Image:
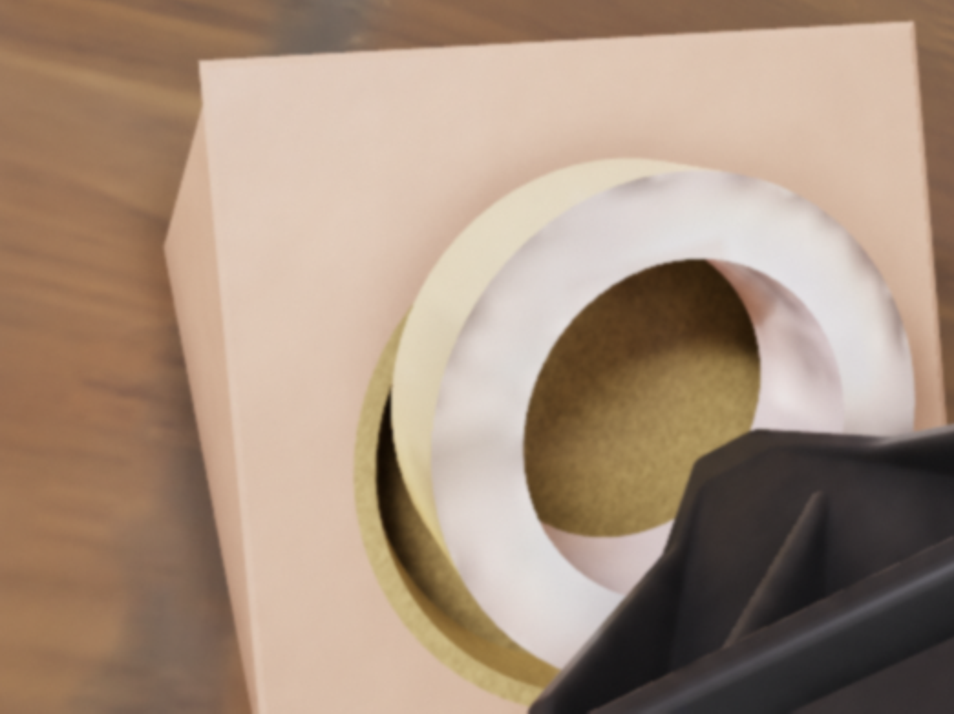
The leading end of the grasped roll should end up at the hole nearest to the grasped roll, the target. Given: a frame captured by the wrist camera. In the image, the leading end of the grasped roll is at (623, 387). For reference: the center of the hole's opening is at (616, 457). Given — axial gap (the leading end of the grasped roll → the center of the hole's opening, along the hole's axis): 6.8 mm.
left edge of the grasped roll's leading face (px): (391, 404)
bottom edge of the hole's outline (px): (616, 692)
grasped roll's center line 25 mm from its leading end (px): (687, 428)
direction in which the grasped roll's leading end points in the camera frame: [-0.40, -0.08, 0.91]
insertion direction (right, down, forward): [-0.29, 0.00, 0.96]
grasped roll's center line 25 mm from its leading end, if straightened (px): (667, 413)
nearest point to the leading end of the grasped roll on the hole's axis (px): (627, 465)
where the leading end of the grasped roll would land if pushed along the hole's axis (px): (613, 381)
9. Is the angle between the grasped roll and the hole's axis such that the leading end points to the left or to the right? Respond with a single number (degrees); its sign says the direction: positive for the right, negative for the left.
-6.5
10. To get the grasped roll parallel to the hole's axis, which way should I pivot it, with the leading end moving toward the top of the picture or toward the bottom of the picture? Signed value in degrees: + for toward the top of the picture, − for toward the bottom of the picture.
-5.0
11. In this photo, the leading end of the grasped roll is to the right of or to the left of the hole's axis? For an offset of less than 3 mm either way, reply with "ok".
ok
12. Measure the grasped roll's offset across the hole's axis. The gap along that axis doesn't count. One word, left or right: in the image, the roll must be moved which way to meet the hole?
right
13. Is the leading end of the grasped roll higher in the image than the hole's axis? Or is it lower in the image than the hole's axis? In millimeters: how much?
higher, 11.9 mm
